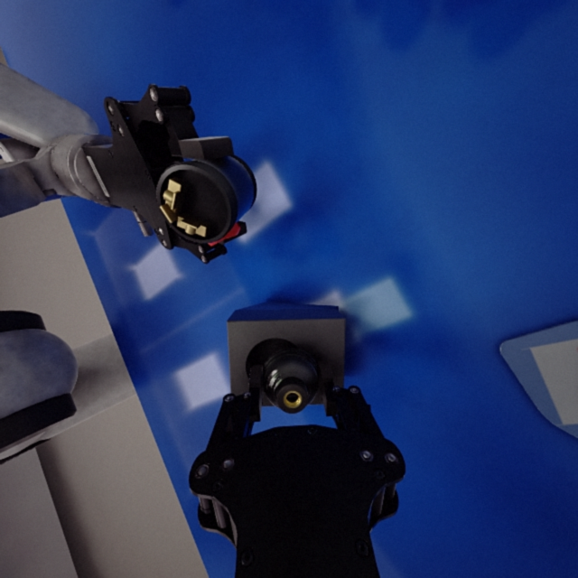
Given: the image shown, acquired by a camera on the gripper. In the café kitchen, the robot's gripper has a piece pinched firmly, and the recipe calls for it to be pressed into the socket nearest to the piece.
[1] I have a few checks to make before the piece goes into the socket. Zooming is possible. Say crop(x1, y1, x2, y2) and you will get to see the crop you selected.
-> crop(220, 310, 400, 490)
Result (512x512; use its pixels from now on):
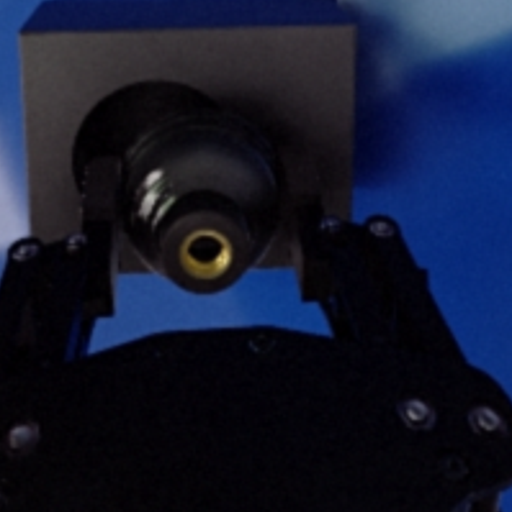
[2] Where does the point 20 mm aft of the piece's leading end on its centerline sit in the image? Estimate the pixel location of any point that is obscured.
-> (203, 225)
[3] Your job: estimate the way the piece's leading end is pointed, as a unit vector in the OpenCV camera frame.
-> [-0.04, -0.12, 0.99]
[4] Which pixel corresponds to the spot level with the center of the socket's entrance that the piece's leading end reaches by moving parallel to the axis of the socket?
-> (198, 175)
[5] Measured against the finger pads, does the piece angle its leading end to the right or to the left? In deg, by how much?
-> 0 degrees
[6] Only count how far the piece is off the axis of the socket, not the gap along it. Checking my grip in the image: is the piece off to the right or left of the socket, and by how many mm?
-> Right, 10.9 mm
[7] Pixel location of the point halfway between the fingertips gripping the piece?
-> (201, 191)
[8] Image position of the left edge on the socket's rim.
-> (72, 163)
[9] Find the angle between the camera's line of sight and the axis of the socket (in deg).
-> 27
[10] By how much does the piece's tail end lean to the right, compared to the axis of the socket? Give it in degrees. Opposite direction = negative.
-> 0
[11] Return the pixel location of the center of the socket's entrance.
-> (156, 160)
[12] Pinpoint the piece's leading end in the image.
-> (199, 183)
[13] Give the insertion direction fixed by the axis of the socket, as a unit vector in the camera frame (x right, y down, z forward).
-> [-0.04, -0.15, 0.99]
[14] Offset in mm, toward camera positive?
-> -4.5 mm
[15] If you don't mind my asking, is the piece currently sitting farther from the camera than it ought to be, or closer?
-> farther
